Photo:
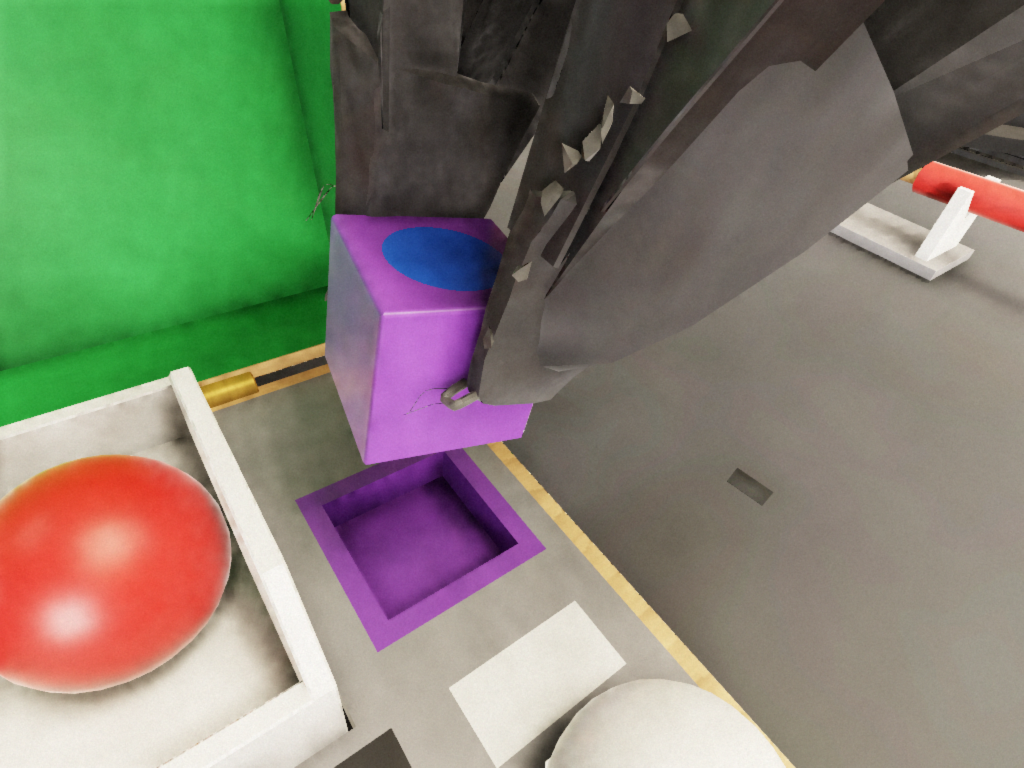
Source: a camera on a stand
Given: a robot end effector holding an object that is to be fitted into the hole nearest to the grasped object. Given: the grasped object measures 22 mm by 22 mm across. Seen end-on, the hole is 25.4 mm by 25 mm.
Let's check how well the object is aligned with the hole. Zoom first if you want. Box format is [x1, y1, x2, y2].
[210, 100, 830, 720]
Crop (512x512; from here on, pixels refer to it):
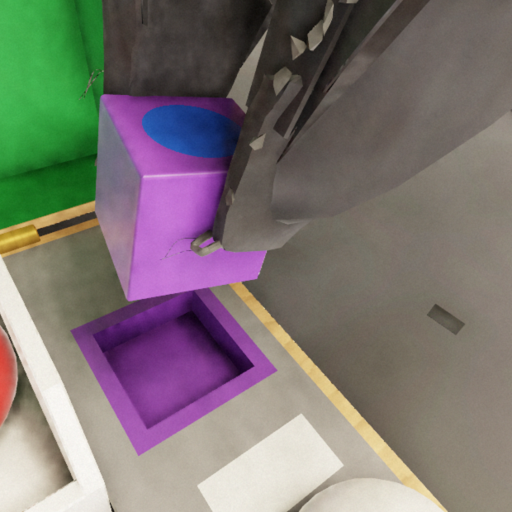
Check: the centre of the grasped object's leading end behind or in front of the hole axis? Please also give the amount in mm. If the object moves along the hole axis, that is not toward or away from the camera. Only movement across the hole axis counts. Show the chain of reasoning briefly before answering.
Lower end at (174, 245), hole at (173, 350)
Gap along the axis ≈ 30.9 mm
Pushed straight in, it lands at (174, 350)
Its miss has a component of 0.2 px toward the viewer
Scale that way ≈ 4.0 px/mm
Offset = 0.2 / 4.0 = 0.0 mm
Answer: 0.0 mm
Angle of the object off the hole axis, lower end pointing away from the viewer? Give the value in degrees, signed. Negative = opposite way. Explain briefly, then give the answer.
If it were straight, the object would be seen about 46° from end-on
It's seen about 49° from end-on
Its top leans 49 - 46 = 3° away from the viewer, so its lower end points toward the viewer
Answer: -3
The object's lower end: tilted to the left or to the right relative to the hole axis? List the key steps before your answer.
Lower end at (174, 245)
20 mm back along its center line: (193, 141)
If it were straight, that would be at (174, 143)
The difference has a component of 19.1 px to the right
At about 7.05 px/mm, that's 19.1 / 7.05 = 2.7 mm
Its top leans asin(2.7 / 20) = 8° that way, so its lower end points to the left
Answer: left
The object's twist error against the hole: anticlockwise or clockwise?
The twist error is clockwise.
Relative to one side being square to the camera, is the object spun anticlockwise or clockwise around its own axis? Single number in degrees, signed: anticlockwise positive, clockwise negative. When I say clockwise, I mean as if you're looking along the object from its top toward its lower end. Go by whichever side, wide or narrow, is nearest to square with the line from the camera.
26
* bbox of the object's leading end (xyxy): [93, 202, 259, 304]
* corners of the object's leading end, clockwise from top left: (93, 211), (209, 202), (259, 280), (126, 304)
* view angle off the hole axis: 34°
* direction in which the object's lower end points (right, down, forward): [-0.23, 0.76, 0.60]
